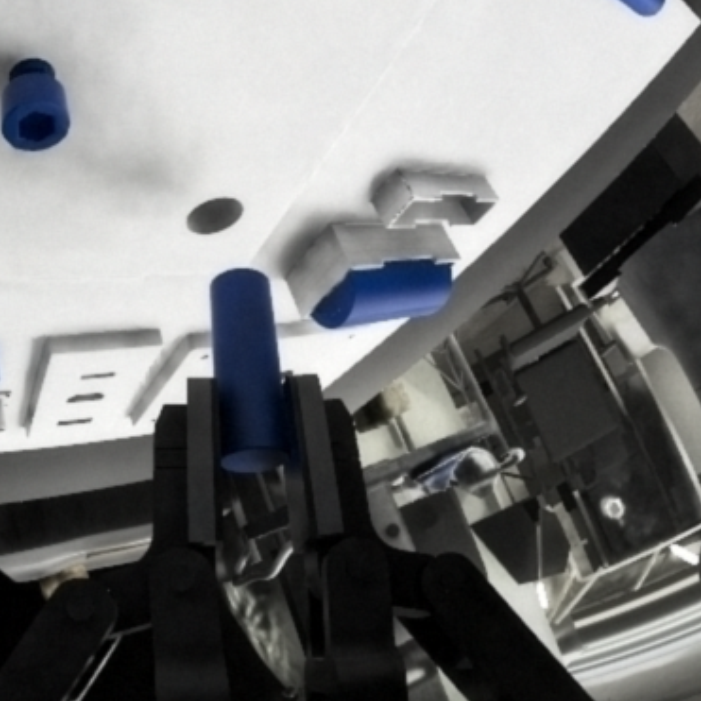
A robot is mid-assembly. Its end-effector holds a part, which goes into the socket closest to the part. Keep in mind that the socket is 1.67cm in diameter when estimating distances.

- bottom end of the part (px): [239, 285]
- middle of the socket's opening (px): [214, 216]
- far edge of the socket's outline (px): [220, 231]
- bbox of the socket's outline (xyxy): [186, 197, 242, 234]
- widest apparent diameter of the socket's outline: 59 px
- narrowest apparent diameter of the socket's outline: 32 px
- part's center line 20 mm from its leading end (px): [245, 350]
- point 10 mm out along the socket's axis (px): [225, 245]
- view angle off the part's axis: 53°
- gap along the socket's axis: 23 mm
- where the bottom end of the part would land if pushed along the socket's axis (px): [214, 217]

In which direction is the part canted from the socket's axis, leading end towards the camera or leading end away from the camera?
away

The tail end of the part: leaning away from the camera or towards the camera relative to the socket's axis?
towards

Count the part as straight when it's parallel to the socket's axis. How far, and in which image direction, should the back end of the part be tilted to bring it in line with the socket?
12° to the right

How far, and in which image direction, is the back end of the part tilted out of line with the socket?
12° to the left
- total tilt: 17°
